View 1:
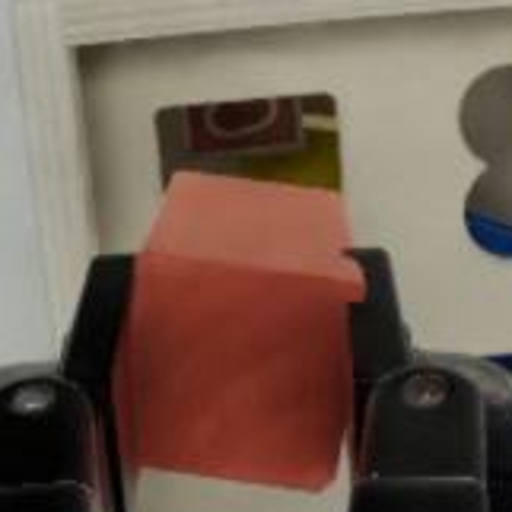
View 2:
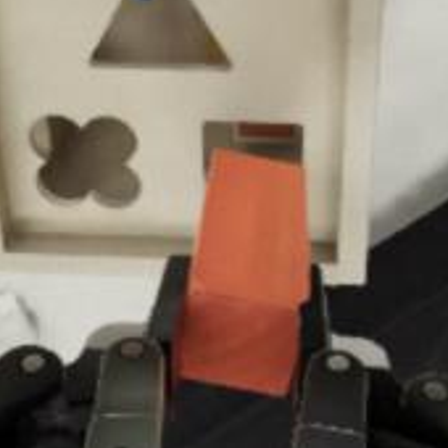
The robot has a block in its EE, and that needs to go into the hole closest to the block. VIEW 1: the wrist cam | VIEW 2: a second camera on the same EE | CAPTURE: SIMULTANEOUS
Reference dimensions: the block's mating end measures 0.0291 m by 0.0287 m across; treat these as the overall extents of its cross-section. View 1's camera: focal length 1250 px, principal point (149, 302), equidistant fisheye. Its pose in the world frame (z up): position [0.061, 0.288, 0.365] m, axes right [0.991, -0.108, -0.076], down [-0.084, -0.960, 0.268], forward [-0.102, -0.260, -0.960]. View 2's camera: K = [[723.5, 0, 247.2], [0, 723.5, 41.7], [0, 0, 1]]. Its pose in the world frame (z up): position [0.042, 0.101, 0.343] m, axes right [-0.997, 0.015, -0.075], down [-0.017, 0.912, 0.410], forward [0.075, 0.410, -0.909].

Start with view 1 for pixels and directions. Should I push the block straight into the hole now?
No. Twist the block 12 degrees counterclockwise, as seen from its tail end. Shift the block 7.6 mm up in the image. Then guide it straight in.
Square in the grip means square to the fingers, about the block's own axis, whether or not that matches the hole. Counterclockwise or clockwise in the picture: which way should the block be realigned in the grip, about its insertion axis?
counterclockwise
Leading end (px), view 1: (248, 261)
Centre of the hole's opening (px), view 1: (252, 190)
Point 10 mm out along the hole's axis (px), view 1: (252, 200)
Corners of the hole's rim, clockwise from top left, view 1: (152, 108), (335, 91), (349, 271), (171, 286)
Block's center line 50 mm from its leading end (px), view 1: (238, 351)
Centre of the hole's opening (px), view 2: (252, 165)
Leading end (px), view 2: (251, 194)
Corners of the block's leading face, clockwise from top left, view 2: (214, 146), (306, 164), (286, 238), (198, 221)
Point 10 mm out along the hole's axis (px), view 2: (250, 182)
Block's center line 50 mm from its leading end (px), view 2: (242, 314)
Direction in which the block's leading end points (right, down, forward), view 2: [0.05, -0.41, 0.91]
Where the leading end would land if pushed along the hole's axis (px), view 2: (256, 147)
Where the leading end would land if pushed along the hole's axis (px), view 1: (248, 229)
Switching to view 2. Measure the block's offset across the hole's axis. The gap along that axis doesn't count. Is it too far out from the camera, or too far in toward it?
Too far in toward the camera, 7.6 mm.
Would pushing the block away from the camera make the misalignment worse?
No
